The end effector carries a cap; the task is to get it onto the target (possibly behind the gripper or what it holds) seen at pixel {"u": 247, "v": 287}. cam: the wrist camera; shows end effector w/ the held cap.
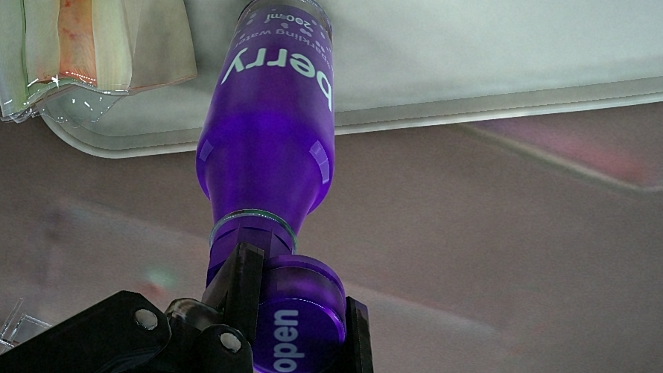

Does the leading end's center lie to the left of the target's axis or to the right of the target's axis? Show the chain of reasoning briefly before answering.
Leading end at (291, 300), target at (247, 287)
Gap along the axis ≈ 3.7 mm
Pushed straight on, it lands at (292, 290)
Its miss has a component of 45.3 px to the right
Scale that way ≈ 3.63 px/mm
Offset = 45.3 / 3.63 = 12.5 mm
Final answer: Right
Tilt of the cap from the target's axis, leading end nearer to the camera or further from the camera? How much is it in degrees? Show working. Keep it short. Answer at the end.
If it were straight, the cap would be seen about 45° from end-on
It's seen about 36° from end-on
Its rear end leans 45 - 36 = 9° nearer to the camera, so its leading end points further from the camera
Final answer: Further, 9°
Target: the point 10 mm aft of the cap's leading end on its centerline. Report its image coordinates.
(291, 322)
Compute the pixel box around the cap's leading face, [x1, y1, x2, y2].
[238, 254, 345, 342]
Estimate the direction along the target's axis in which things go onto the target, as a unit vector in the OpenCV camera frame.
[-0.01, -0.59, 0.81]
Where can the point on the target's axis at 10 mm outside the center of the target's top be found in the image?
(243, 314)
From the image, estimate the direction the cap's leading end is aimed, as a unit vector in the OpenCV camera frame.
[-0.04, -0.46, 0.89]
